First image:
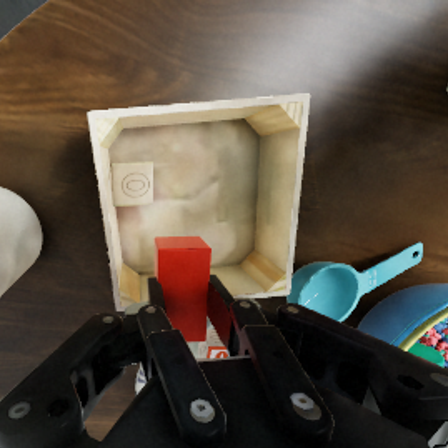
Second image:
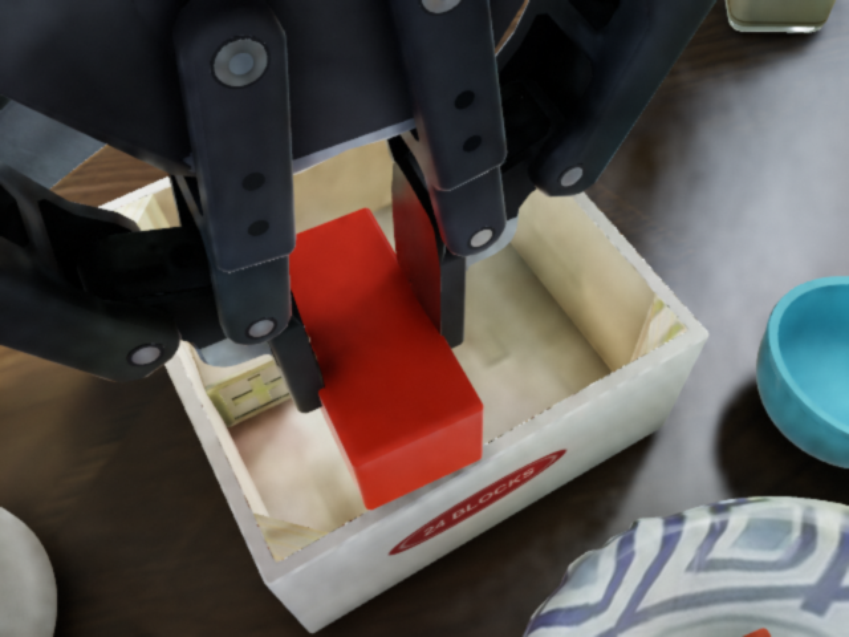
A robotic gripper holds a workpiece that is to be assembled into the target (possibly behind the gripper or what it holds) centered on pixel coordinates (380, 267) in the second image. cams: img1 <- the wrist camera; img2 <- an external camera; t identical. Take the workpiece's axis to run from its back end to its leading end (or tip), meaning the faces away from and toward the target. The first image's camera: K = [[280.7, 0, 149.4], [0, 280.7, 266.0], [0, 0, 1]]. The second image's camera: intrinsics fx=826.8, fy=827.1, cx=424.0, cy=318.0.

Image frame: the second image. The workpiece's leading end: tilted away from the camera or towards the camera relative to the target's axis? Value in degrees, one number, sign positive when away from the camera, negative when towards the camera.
-1
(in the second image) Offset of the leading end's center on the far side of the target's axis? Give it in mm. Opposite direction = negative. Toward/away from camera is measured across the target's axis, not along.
-43.2
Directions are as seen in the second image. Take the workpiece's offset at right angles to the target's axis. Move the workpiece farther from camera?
Yes
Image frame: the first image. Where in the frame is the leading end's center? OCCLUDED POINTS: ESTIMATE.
[176, 279]
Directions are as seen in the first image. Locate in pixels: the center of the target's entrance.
[201, 215]
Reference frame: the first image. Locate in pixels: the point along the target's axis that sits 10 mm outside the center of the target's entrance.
[205, 218]
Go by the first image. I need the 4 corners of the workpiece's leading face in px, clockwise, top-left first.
[153, 236], [200, 235], [196, 318], [154, 320]
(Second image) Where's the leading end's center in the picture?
[374, 382]
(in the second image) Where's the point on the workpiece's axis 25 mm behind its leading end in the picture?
[363, 330]
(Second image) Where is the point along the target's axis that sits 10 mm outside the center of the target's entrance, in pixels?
[376, 247]
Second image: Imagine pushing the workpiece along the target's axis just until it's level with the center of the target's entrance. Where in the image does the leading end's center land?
[379, 406]
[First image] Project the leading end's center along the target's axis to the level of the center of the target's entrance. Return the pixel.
[173, 271]
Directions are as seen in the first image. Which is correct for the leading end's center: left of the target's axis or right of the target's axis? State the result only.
Left
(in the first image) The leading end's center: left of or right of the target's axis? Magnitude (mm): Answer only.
Left, 17.5 mm
